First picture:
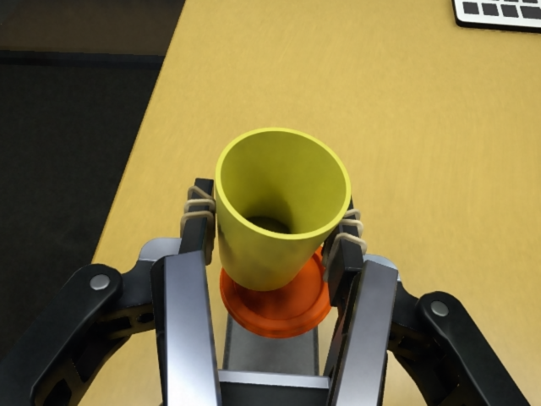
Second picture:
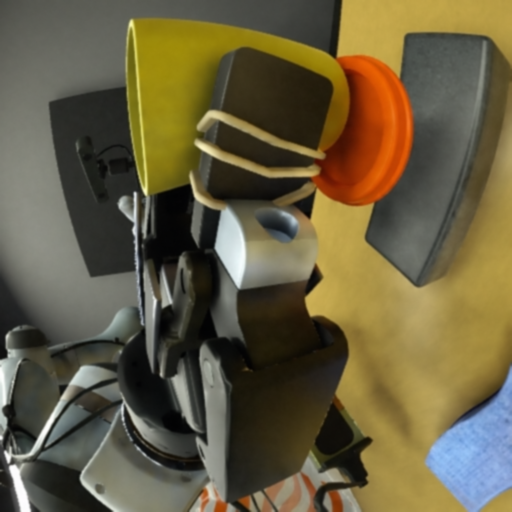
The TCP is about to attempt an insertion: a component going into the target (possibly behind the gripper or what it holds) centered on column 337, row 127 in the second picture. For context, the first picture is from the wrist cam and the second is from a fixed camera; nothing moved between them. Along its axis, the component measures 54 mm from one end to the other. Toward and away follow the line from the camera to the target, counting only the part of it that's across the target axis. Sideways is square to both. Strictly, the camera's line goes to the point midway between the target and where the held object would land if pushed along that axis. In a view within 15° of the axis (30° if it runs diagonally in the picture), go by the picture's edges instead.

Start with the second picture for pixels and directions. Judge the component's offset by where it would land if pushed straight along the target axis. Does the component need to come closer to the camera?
Yes.
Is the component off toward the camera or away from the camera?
away from the camera
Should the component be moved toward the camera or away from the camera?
toward the camera
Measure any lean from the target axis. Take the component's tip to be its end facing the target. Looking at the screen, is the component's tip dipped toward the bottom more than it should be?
No
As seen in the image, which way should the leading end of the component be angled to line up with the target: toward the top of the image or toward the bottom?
bottom
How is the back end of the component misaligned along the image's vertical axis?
Tilted down
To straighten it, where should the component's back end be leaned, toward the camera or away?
It should be leaned away from the camera.
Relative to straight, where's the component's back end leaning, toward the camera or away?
It's leaning toward the camera.
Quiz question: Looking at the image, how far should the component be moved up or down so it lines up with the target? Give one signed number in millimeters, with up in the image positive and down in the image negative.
-7.5 mm
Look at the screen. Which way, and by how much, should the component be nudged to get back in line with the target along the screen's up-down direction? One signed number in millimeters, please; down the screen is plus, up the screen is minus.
+7.5 mm
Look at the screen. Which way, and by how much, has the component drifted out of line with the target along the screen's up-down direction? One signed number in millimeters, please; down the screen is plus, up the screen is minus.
-7.5 mm
